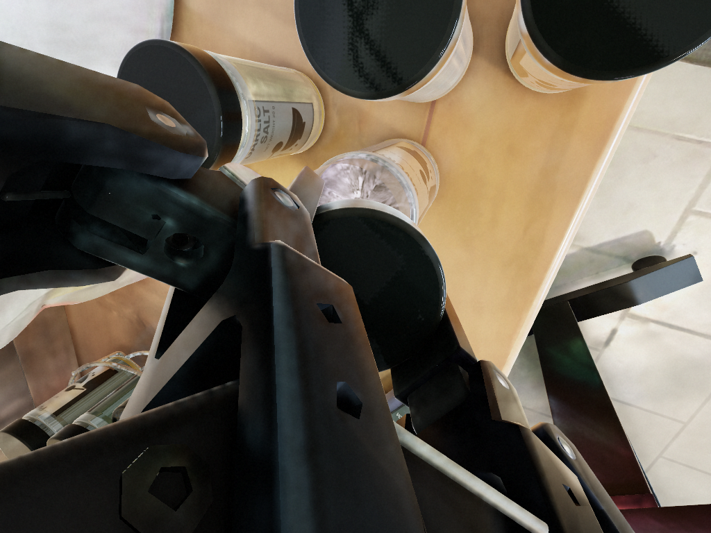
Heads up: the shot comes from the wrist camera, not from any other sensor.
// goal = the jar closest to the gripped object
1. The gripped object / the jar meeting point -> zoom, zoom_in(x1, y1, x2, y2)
zoom_in(150, 40, 530, 420)
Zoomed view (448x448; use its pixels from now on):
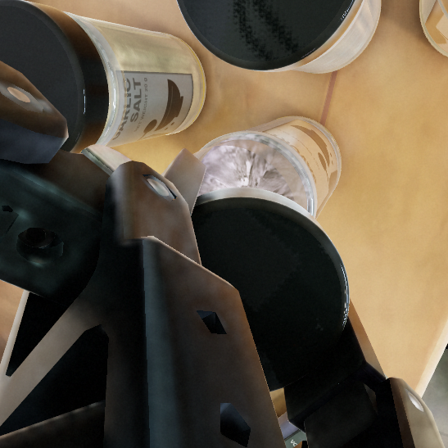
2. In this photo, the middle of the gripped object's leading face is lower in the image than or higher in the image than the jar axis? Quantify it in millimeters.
lower, 7.7 mm
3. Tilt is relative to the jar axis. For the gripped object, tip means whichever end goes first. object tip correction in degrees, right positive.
19
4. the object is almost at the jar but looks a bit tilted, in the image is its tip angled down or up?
its tip is angled down.
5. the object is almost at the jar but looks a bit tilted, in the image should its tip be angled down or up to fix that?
its tip should be angled up.
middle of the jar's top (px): (243, 206)
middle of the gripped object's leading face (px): (241, 284)
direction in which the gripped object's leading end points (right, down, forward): [-0.01, -0.35, 0.94]
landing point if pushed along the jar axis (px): (280, 233)
